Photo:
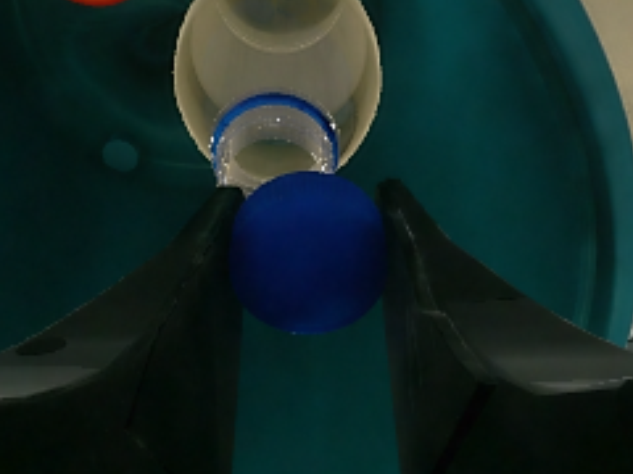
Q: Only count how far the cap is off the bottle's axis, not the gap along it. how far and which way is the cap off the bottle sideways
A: 7.3 mm right
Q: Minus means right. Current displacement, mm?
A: -7.3 mm
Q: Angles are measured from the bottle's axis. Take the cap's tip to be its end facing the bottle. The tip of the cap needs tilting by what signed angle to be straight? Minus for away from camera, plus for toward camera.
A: +4°
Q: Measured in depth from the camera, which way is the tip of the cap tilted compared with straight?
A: Away from the camera
